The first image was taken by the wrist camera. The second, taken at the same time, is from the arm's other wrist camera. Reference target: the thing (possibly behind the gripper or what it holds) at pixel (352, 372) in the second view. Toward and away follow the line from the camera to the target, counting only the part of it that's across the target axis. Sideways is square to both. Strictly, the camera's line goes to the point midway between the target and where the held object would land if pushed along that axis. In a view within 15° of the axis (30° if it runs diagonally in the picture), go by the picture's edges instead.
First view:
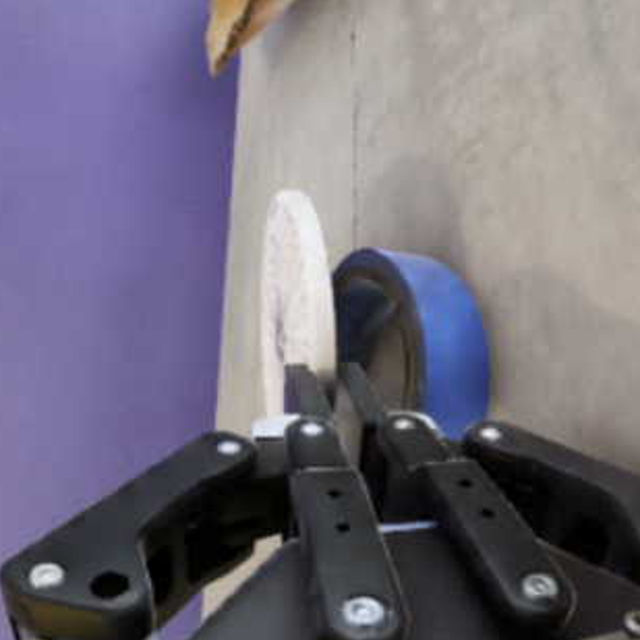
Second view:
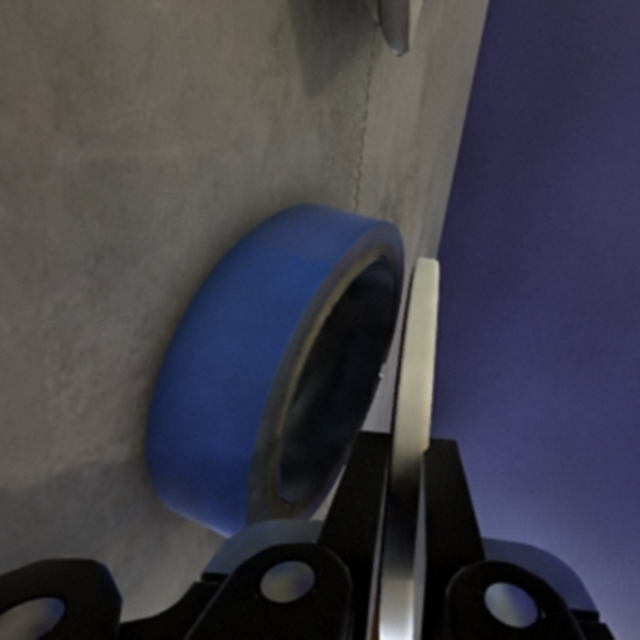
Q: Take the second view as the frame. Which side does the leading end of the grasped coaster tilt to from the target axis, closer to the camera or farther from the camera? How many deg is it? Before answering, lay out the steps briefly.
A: If it were straight, the grasped coaster would be seen about 83° from end-on
It's seen about 87° from end-on
Its rear end leans 87 - 83 = 4° farther from the camera, so its leading end points closer to the camera
Answer: Closer, 4°
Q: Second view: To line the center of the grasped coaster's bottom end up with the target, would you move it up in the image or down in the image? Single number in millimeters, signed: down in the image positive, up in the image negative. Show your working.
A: Leading end at (402, 417), target at (352, 372)
Gap along the axis ≈ 17.8 mm
Pushed straight on, it lands at (352, 399)
Its miss has a component of 25.2 px down in the image
Scale that way ≈ 3.31 px/mm
Offset = 25.2 / 3.31 = 7.6 mm
Answer: -7.6
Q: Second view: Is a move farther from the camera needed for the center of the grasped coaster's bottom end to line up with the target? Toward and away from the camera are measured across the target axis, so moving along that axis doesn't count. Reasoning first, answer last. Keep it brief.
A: The second view: leading end at (402, 417), target at (352, 372)
The first view: leading end at (302, 340), target at (349, 382)
Let g be the gap along the axis, d the offset away from the second view's camera, and s the offset downward in the second view
s ≈ 7.6 mm
In the second view it looks 20.1 mm out along the axis: 0.96 g + 0.27 d - 0.01 s = 20.1
In the first view it looks -13.2 mm across the axis (down is positive): -0.65 d - 0.76 s = -13.2
Solving: g = 17.8 mm, d = 11.4 mm
Answer: No
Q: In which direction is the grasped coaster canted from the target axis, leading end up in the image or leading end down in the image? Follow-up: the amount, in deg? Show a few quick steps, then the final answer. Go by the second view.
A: Leading end at (402, 417)
10 mm back along its center line: (433, 421)
If it were straight, that would be at (432, 428)
The difference has a component of 7.6 px up in the image
At about 3.37 px/mm, that's 7.6 / 3.37 = 2.3 mm
Its rear end leans asin(2.3 / 10) = 13° that way, so its leading end points down in the image
Answer: Down, 13°
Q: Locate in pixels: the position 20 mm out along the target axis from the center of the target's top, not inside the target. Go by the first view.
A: (297, 378)
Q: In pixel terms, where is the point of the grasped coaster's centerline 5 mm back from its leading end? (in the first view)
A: (288, 340)
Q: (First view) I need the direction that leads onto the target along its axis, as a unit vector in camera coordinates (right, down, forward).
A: [0.96, 0.10, 0.25]
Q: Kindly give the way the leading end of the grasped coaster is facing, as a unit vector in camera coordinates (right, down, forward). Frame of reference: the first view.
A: [1.00, -0.03, 0.06]
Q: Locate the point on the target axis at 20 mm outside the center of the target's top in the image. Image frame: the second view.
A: (413, 393)
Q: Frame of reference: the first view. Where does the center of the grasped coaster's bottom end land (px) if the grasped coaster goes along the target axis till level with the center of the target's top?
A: (347, 345)
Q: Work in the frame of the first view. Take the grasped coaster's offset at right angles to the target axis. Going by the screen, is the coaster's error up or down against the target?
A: The error is up on the screen.
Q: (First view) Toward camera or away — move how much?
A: 4.3 mm toward the camera.
